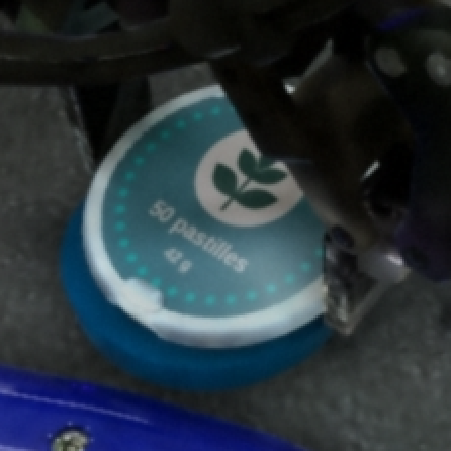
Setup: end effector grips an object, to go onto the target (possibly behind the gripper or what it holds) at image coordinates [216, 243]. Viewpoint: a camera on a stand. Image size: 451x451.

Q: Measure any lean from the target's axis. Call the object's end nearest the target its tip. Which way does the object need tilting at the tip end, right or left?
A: Left

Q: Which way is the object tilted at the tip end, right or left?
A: Right

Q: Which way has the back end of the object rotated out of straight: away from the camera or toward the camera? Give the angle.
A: Toward the camera, 10.1°

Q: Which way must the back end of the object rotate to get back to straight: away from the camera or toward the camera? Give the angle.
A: Away from the camera, 10.1°

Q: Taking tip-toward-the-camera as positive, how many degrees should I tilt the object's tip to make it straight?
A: 10.1 degrees

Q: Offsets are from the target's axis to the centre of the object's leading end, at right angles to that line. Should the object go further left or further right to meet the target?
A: left

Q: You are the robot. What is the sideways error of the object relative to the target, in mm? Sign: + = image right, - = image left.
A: +6.0 mm

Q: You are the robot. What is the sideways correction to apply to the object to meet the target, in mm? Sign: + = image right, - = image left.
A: -6.0 mm
